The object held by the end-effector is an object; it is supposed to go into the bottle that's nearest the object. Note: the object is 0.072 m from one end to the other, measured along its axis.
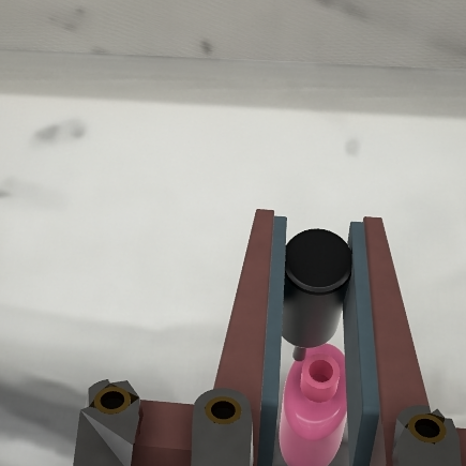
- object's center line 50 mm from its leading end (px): (310, 295)
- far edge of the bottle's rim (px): (322, 359)
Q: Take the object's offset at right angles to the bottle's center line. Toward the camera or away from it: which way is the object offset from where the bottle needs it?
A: Away
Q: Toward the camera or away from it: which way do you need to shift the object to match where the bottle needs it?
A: Toward
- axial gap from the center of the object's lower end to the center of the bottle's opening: 1.0 mm
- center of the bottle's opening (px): (320, 370)
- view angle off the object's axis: 17°
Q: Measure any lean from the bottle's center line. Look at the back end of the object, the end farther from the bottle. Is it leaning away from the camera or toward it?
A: Toward it
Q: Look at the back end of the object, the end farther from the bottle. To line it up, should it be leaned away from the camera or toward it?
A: Away
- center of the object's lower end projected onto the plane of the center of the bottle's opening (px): (299, 356)
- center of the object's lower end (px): (299, 355)
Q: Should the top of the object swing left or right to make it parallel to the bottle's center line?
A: left
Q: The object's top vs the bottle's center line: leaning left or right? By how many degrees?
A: right, 2°
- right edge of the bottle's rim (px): (333, 372)
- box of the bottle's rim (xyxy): [308, 359, 333, 382]
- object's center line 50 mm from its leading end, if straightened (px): (308, 270)
